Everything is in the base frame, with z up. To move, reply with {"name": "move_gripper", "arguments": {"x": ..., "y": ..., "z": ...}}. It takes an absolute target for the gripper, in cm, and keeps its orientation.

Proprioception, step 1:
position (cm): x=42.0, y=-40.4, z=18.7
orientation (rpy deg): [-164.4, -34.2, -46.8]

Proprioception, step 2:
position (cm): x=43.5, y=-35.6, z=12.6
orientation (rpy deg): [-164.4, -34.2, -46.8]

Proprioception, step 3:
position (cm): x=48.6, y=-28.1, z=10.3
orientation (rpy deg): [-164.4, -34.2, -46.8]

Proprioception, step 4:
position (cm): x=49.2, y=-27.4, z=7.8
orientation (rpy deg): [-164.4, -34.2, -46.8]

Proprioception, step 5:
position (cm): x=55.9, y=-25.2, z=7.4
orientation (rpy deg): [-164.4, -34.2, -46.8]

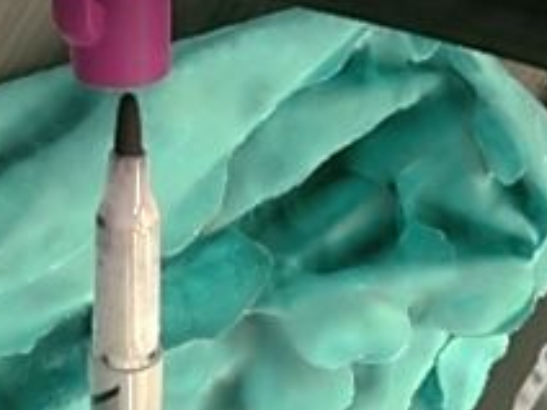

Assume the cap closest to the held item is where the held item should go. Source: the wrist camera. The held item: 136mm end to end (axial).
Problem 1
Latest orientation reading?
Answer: [-164.4, -34.2, -46.8]
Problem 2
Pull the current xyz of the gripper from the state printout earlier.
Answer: x=55.9, y=-25.2, z=7.4
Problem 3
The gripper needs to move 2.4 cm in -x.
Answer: {"name": "move_gripper", "arguments": {"x": 53.5, "y": -25.2, "z": 7.4}}
